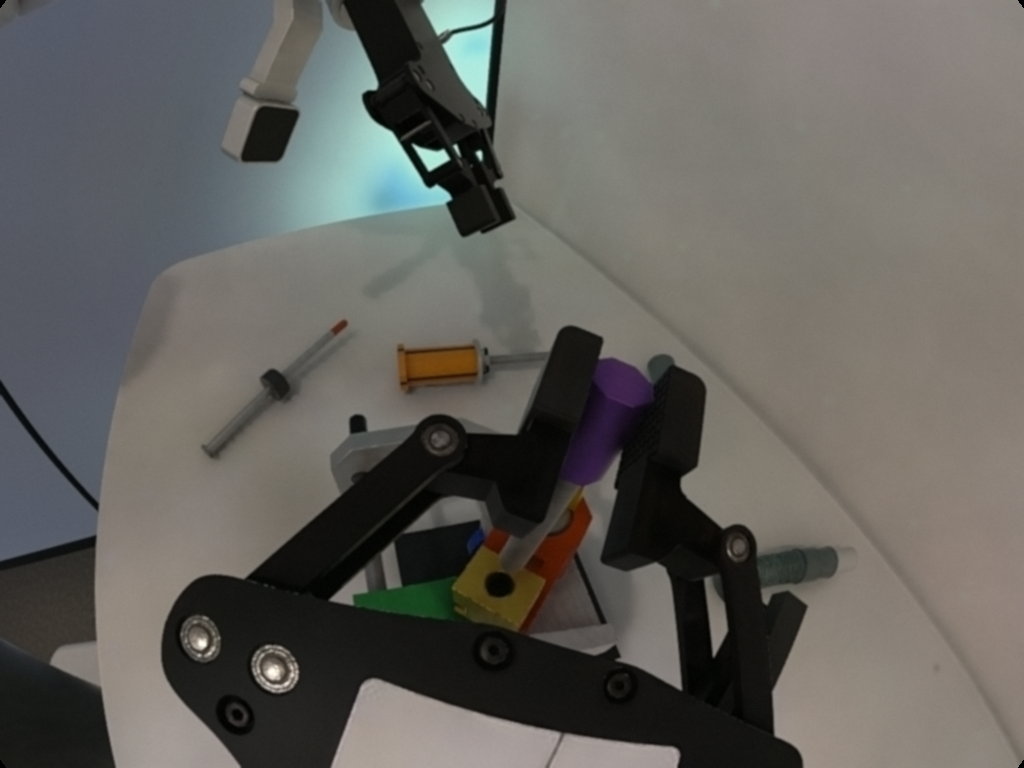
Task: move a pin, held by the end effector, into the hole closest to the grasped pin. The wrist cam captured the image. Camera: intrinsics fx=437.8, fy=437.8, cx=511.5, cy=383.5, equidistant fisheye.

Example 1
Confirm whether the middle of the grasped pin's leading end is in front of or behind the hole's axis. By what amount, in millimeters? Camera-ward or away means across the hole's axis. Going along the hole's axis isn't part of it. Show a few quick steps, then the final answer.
Bottom at (508,565), hole at (499,584)
Gap along the axis ≈ 7.6 mm
Pushed straight in, it lands at (506,574)
Its miss has a component of 11.4 px away from the viewer
Scale that way ≈ 2.86 px/mm
Offset = 11.4 / 2.86 = 4.0 mm
=> behind, 4.0 mm
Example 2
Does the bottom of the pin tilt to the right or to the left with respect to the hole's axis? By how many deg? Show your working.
Bottom at (508,565)
50 mm back along its center line: (570,467)
If it were straight, that would be at (528,475)
The difference has a component of 40.7 px to the right
At about 4.65 px/mm, that's 40.7 / 4.65 = 8.8 mm
Its back end leans asin(8.8 / 50) = 10° that way, so its bottom points to the left
=> left, 10°
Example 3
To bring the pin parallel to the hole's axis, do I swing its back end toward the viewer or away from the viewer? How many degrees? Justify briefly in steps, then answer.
Bottom at (508,565)
50 mm back along its center line: (570,467)
If it were straight, that would be at (528,475)
The difference has a component of 18.2 px away from the viewer
At about 3.76 px/mm, that's 18.2 / 3.76 = 4.8 mm
Its back end leans asin(4.8 / 50) = 6° that way, so its bottom points toward the viewer
=> toward, 6°
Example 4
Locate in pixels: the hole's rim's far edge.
(502,572)
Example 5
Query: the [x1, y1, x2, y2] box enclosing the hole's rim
[485, 571, 513, 597]
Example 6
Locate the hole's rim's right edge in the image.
(513,587)
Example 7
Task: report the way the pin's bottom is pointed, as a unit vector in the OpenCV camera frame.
[-0.28, 0.73, 0.62]
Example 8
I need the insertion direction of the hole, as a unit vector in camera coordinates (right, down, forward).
[-0.09, 0.72, 0.69]
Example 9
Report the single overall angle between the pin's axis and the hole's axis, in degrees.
12°
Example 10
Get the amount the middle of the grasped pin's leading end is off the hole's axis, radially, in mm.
4.2 mm
